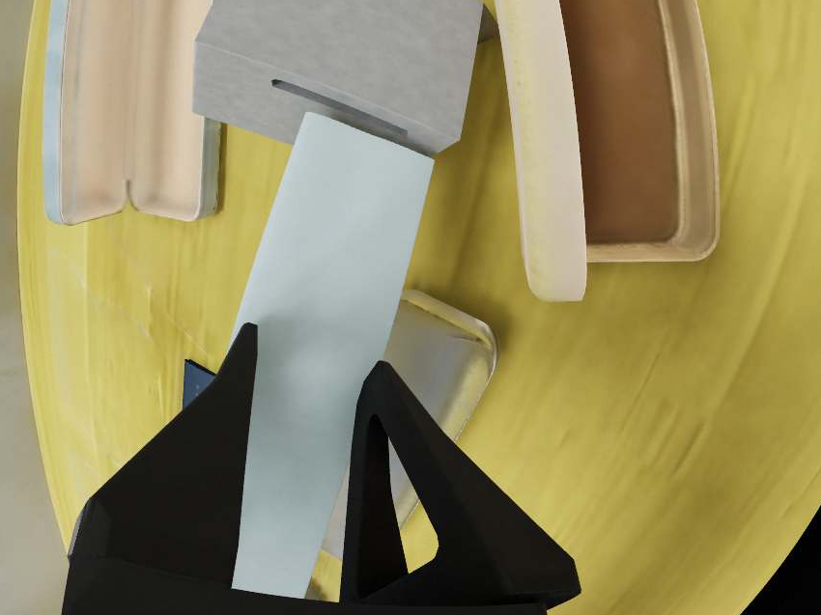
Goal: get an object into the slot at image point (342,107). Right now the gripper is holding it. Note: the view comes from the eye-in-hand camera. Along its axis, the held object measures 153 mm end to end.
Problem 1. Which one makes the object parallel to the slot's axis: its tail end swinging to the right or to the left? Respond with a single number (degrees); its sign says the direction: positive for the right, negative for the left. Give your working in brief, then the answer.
Leading end at [373, 135]
50 mm back along its center line: [326, 301]
If it were straight, that would be at [330, 301]
The difference has a component of 3.2 px to the left
At about 3.67 px/mm, that's 3.2 / 3.67 = 0.9 mm
Its tail end leans asin(0.9 / 50) = 1° that way, so its leading end points to the right
So: 1
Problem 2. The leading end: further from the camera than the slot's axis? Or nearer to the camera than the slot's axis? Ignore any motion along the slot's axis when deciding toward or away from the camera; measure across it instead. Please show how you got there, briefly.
Leading end at [373, 135], slot at [342, 107]
Gap along the axis ≈ 5.2 mm
Pushed straight in, it lands at [378, 120]
Its miss has a component of 3.6 px further from the camera
Scale that way ≈ 1.54 px/mm
Offset = 3.6 / 1.54 = 2.3 mm
So: Further
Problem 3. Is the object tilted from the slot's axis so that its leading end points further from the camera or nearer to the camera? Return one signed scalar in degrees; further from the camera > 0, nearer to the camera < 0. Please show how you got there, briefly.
If it were straight, the object would be seen about 65° from end-on
It's seen about 69° from end-on
Its tail end leans 69 - 65 = 4° further from the camera, so its leading end points nearer to the camera
So: -4
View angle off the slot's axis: 62 degrees
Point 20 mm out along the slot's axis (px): [324, 167]
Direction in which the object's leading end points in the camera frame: [0.27, -0.96, 0.08]
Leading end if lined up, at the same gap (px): [338, 122]
